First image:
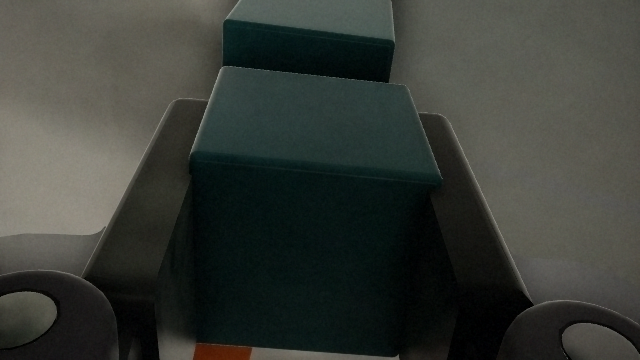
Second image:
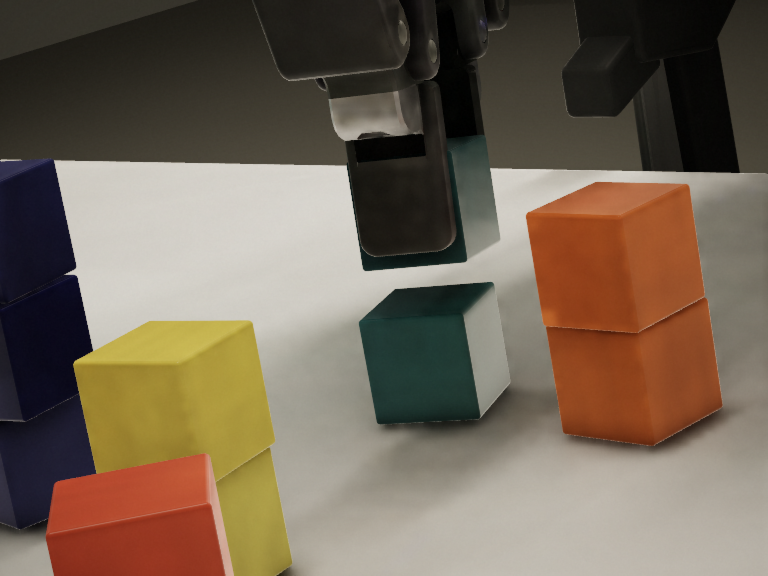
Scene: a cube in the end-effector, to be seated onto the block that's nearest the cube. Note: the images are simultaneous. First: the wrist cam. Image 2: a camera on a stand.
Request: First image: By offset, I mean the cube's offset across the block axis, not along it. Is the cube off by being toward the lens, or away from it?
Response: Away from the lens, 2.4 mm.
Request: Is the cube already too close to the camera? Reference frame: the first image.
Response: No
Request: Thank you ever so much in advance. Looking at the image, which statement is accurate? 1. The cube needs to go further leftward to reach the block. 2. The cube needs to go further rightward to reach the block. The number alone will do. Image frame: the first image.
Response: 1
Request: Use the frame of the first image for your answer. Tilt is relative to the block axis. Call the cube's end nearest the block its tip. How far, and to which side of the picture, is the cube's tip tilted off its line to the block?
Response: 5° to the left
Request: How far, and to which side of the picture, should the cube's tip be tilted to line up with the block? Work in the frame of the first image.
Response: 5° to the right
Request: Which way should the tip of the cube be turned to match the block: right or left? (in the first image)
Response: Right
